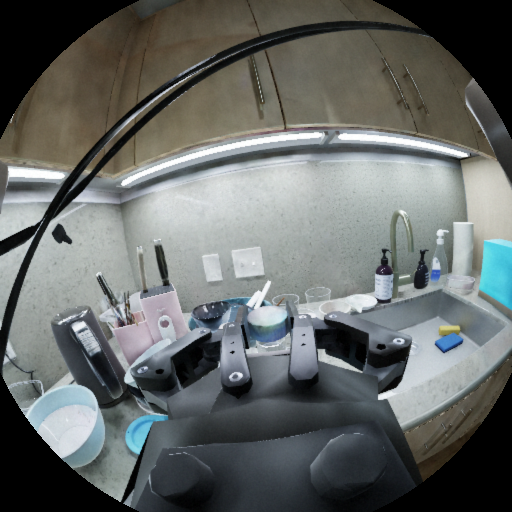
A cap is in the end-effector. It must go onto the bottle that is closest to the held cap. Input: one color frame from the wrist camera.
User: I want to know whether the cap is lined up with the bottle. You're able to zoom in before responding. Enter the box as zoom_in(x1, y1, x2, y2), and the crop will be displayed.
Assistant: zoom_in(220, 300, 320, 400)
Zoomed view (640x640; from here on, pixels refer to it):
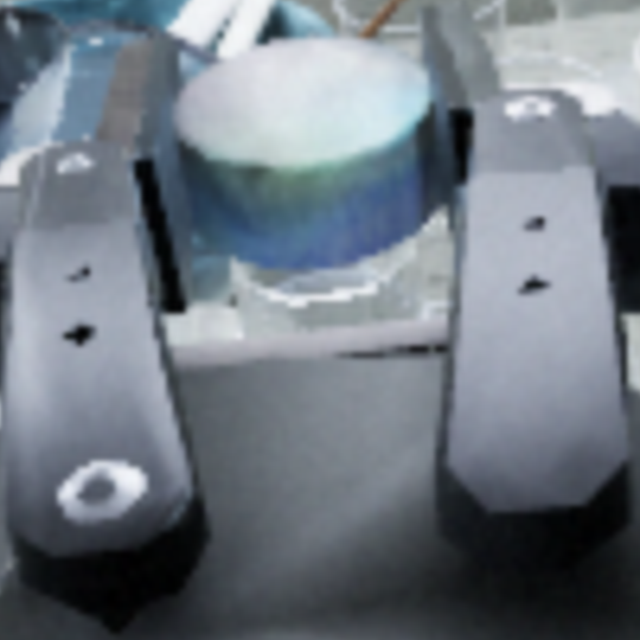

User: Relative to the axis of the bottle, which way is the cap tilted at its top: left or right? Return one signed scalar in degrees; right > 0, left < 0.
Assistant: 1.0

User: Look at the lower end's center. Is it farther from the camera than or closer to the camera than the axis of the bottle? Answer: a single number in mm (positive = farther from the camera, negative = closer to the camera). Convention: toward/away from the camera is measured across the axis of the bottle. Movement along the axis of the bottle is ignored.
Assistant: -15

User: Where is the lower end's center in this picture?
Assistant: (315, 193)

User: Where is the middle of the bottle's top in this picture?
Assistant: (321, 248)

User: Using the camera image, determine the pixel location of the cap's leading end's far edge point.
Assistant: (306, 126)

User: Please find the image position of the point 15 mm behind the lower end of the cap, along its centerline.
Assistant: (303, 96)

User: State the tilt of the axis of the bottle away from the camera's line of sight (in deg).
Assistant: 55.7°

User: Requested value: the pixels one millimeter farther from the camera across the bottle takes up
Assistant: 3.7

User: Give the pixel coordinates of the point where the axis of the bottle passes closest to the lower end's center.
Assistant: (306, 138)

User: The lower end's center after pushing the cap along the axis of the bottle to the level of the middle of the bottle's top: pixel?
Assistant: (331, 307)
